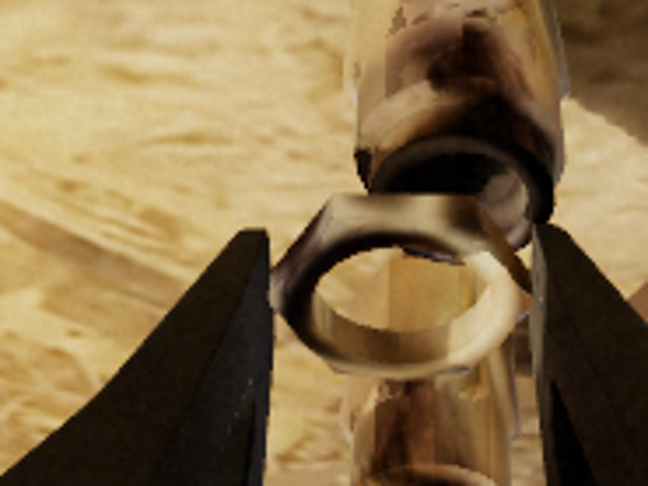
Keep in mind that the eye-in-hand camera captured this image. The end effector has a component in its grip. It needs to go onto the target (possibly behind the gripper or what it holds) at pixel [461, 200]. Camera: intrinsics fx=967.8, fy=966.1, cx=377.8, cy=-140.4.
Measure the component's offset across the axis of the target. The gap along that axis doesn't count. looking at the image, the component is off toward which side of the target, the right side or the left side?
the left side

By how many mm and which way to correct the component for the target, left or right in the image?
6.8 mm right

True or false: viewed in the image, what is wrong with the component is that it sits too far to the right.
False

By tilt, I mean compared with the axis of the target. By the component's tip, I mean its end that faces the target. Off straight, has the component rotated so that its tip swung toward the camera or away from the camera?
Toward the camera

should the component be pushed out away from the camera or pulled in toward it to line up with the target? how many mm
pulled in toward the camera, 4.2 mm

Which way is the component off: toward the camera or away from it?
Away from the camera, 4.2 mm.

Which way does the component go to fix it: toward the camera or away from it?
Toward the camera, 4.2 mm.

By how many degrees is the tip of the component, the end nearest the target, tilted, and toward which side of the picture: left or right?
2° to the left

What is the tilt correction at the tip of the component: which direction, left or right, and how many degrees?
Right, 2°

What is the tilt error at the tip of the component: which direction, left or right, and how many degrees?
Left, 2°
